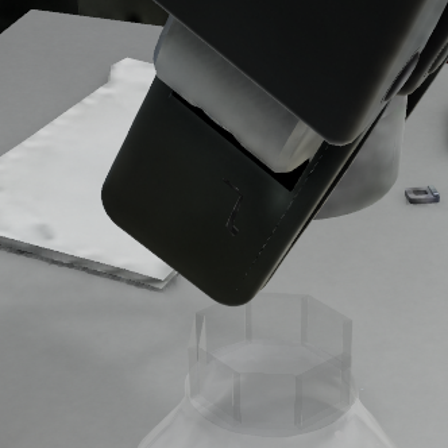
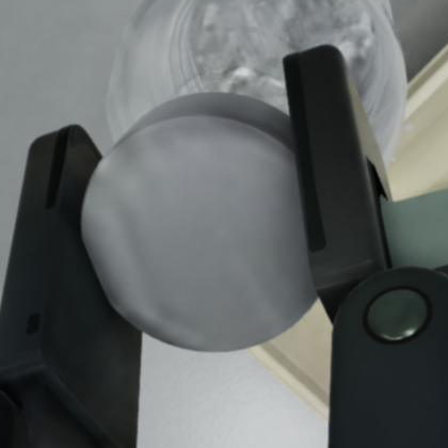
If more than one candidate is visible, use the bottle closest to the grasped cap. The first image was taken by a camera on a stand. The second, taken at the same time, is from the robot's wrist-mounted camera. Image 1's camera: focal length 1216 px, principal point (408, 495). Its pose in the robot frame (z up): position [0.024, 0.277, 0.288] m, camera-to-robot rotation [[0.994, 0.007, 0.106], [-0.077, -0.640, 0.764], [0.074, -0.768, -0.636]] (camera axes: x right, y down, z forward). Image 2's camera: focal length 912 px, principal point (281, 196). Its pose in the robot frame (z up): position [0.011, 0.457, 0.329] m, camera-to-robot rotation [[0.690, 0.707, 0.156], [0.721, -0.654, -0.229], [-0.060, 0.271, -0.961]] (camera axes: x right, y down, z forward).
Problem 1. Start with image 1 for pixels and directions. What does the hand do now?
Tilt the grasped cap's rear end 3° away from the viewer, pivoting on its leading end. Move the grasped cap 1.5 mm to the left and 1.1 mm toward the viewer. Then push it straight on.
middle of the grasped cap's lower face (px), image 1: (284, 164)
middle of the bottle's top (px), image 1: (272, 333)
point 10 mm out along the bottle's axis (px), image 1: (272, 271)
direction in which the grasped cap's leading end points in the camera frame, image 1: [-0.10, 0.73, 0.67]
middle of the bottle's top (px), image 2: (229, 156)
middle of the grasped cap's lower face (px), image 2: (220, 205)
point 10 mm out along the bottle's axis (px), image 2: (221, 173)
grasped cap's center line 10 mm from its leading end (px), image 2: (208, 234)
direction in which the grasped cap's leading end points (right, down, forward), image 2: [0.08, -0.32, 0.94]
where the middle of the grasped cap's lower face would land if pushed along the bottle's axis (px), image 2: (241, 159)
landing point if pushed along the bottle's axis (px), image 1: (283, 330)
